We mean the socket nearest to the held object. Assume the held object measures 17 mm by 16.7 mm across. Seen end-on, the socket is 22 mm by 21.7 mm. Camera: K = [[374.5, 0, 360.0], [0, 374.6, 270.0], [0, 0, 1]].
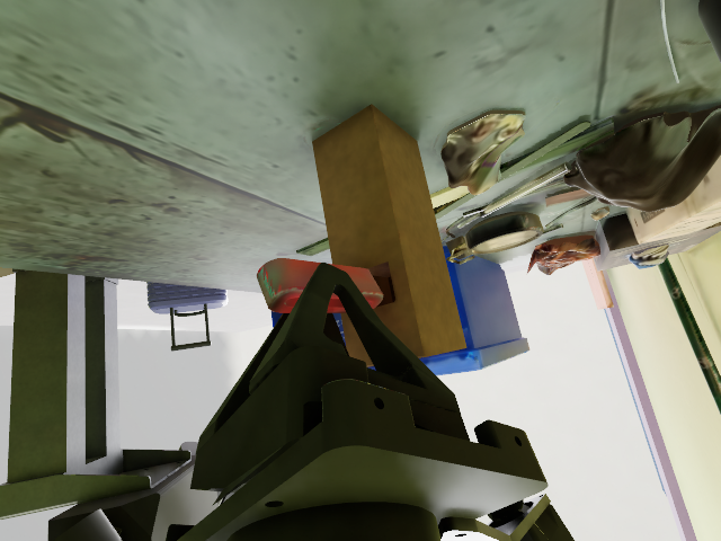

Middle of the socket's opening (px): (374, 286)
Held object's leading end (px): (373, 291)
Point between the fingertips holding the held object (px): (322, 281)
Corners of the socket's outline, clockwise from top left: (355, 272), (388, 261), (396, 301), (362, 311)
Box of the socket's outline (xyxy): [355, 261, 396, 311]
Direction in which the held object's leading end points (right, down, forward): [0.70, 0.08, 0.71]
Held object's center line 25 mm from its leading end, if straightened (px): (344, 289)
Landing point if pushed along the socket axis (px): (374, 291)
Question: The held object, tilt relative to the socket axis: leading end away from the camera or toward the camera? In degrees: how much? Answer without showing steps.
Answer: 9° toward
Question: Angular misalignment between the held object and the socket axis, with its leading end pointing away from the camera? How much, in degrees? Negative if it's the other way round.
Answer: -9
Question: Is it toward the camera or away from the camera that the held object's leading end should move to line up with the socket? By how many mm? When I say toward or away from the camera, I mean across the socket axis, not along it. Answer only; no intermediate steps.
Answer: 0.2 mm away
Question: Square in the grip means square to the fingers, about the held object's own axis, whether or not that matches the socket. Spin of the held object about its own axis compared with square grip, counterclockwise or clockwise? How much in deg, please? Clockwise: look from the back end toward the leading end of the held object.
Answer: 1° counterclockwise
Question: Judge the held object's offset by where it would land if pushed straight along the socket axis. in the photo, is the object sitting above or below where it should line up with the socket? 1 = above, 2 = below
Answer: 2
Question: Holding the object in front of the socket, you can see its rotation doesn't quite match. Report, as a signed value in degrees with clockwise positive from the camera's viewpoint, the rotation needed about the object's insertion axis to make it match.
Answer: +24 degrees
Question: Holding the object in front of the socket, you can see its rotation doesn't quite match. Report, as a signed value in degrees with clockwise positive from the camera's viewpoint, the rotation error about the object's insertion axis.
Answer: -24 degrees
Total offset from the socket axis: 2.8 mm
